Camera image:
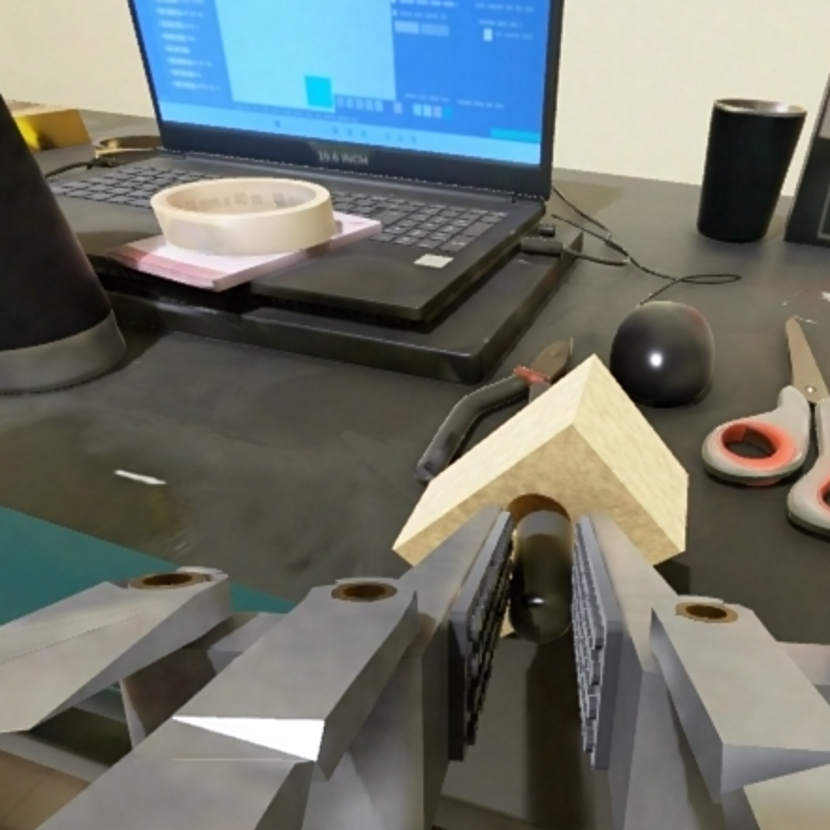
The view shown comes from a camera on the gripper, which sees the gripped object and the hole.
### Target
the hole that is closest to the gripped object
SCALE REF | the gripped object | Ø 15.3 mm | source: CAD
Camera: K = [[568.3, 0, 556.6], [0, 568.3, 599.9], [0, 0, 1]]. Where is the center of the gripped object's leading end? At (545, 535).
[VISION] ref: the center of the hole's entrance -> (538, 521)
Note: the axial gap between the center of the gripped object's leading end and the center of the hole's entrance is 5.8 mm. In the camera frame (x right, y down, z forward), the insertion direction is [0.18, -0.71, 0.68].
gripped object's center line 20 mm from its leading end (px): (541, 585)
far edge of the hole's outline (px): (530, 545)
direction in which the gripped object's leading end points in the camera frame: [0.03, -0.67, 0.74]
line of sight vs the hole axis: 40 degrees
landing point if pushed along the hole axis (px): (549, 521)
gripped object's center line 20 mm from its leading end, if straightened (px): (528, 589)
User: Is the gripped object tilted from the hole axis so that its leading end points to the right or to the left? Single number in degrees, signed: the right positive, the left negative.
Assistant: -8
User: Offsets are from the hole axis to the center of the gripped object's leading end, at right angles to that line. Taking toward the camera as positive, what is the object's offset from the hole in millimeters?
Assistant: 1 mm
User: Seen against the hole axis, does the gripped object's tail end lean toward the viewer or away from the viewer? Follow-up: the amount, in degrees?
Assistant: 7 degrees toward
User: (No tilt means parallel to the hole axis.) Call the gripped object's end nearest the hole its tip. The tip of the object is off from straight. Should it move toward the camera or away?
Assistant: toward
